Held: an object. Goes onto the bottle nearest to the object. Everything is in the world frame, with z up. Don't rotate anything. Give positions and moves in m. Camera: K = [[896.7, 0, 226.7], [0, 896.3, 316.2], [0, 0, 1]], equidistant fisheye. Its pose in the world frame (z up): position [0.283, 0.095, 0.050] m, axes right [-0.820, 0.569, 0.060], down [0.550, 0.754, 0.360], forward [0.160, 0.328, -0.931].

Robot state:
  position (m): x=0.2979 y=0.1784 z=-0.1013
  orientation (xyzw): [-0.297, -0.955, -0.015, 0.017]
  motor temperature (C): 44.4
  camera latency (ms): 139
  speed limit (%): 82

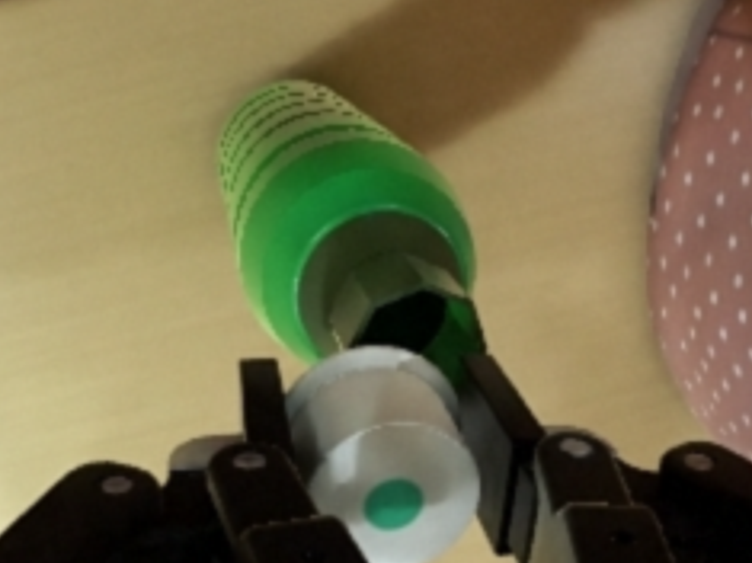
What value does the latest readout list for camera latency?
139 ms
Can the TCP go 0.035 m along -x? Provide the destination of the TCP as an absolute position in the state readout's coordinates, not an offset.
x=0.2629 y=0.1784 z=-0.1013
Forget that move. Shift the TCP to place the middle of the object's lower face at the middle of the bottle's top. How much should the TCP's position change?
x=-0.0159 y=-0.0004 z=-0.0147
